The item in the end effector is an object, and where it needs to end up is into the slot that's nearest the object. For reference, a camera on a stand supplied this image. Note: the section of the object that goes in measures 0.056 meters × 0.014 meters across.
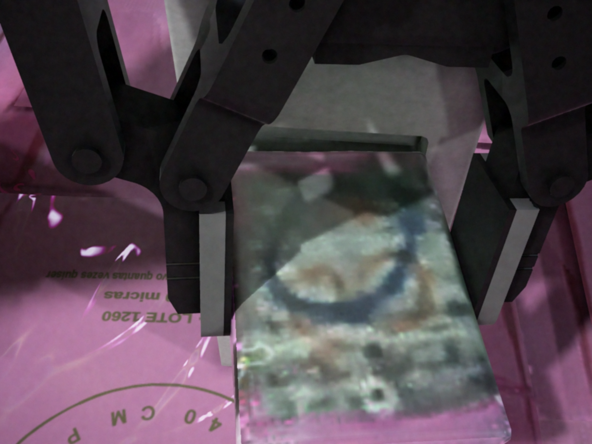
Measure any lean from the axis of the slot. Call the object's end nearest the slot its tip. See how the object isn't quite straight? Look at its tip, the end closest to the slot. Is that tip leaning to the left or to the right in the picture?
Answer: Left
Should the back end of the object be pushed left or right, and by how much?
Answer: Left, 10°
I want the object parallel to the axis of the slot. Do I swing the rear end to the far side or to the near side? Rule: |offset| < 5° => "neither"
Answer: neither
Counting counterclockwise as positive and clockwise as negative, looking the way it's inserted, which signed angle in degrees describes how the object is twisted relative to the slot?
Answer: -5°
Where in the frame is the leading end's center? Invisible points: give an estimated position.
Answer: (323, 164)
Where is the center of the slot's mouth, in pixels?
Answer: (324, 149)
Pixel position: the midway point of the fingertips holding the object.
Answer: (344, 296)
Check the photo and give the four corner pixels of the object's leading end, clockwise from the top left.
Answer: (224, 147), (424, 148), (412, 180), (223, 181)
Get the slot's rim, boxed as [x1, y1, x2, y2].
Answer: [222, 123, 430, 173]
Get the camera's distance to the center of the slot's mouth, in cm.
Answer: 18.7 cm
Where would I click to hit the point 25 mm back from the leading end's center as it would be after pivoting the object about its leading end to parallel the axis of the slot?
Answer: (318, 236)
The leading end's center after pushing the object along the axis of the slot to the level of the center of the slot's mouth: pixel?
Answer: (324, 152)
